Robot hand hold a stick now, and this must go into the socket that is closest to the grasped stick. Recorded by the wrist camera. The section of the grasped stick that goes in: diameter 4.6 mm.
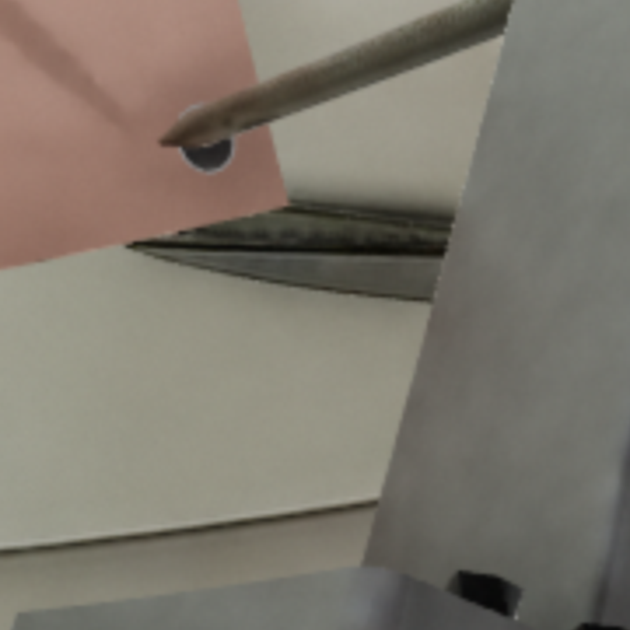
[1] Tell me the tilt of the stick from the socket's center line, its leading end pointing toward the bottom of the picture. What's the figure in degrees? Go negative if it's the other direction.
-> 2
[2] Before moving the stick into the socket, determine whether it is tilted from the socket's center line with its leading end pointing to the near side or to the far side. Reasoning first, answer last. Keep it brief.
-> Leading end at (161, 141)
50 mm back along its center line: (399, 49)
If it were straight, that would be at (422, 58)
The difference has a component of 17.8 px to the near side
At about 7.63 px/mm, that's 17.8 / 7.63 = 2.3 mm
Its tail end leans asin(2.3 / 50) = 3° that way, so its leading end points to the far side
Answer: Far side
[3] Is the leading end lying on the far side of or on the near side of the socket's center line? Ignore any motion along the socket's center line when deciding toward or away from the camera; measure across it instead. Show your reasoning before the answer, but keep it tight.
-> Leading end at (161, 141), socket at (205, 138)
Gap along the axis ≈ 2.5 mm
Pushed straight in, it lands at (151, 145)
Its miss has a component of 54.2 px to the near side
Scale that way ≈ 6.77 px/mm
Offset = 54.2 / 6.77 = 8.0 mm
Answer: Near side
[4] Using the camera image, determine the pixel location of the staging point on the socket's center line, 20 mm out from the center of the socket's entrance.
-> (298, 110)
